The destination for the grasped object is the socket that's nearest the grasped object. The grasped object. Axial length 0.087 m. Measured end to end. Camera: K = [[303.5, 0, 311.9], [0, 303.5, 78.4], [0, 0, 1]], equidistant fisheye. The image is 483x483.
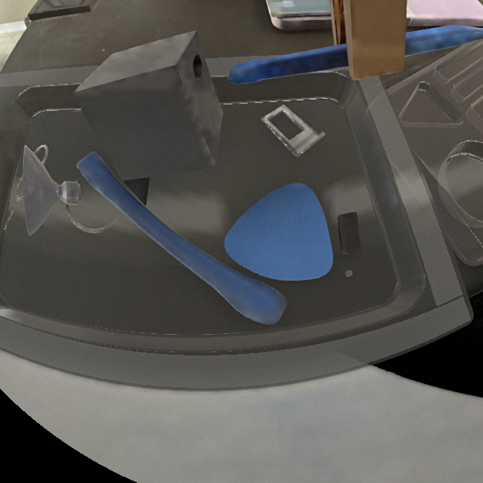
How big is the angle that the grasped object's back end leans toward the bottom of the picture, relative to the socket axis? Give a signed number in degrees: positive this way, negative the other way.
1
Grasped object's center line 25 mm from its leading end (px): (319, 57)

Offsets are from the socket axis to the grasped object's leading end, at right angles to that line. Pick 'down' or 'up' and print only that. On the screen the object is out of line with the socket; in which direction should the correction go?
up

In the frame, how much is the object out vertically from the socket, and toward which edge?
4.0 mm, toward the bottom edge
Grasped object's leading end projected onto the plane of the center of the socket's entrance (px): (203, 81)
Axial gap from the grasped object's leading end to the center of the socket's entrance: 7.0 mm

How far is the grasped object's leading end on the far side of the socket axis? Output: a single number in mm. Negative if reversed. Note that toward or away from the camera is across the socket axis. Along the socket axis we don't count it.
2.6

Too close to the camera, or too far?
Too far.
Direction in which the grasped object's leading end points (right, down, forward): [-0.98, 0.19, -0.08]

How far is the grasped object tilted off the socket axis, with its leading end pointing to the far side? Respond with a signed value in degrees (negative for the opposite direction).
0
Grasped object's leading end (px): (228, 75)
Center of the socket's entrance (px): (197, 66)
